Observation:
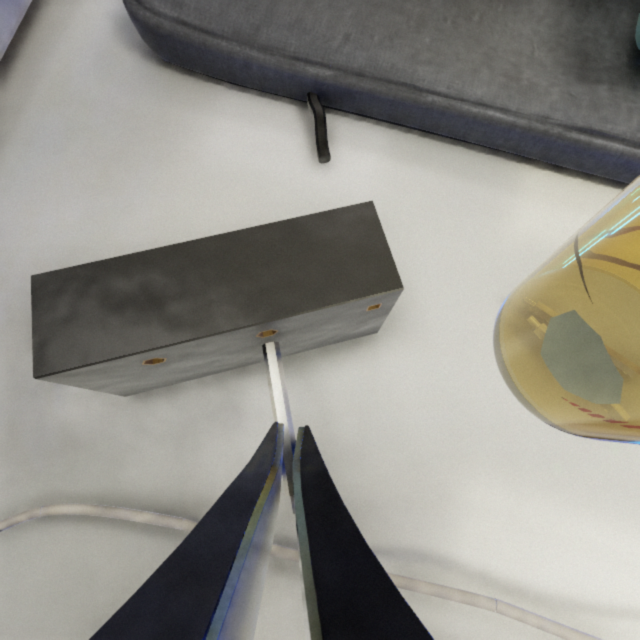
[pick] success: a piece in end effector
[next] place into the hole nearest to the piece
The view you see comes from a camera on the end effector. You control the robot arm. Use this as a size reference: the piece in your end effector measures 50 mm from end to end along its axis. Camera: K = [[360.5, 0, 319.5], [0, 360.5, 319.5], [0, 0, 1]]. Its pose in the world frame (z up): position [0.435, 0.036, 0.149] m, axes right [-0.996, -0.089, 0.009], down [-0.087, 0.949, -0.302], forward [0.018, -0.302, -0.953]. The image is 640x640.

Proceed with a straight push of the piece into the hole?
Not yet. Tilt the piece's back end 3.3° to the right, pivoting on its leading end. Move the piece 3.0 mm toward the viewer. Then slide it straight in.
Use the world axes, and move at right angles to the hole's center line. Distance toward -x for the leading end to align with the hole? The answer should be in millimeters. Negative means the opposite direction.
-0.1
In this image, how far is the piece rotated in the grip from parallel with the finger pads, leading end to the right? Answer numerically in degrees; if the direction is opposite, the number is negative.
-9.9
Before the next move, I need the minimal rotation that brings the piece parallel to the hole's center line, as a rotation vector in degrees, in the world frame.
[0, 0, 3]
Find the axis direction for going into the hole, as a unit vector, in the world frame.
[0.34, -0.94, 0.00]
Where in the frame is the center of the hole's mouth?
(267, 333)
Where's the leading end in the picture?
(270, 343)
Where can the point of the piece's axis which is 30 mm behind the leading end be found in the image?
(286, 439)
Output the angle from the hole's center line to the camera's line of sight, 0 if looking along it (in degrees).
73.2°
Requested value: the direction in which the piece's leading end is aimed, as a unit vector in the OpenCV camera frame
[-0.20, -0.93, 0.30]
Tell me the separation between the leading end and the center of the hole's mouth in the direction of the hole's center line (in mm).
2.6 mm
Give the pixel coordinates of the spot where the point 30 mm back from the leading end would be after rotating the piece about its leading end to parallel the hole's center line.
(291, 438)
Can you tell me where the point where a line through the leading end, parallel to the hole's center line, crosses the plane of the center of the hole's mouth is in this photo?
(268, 336)
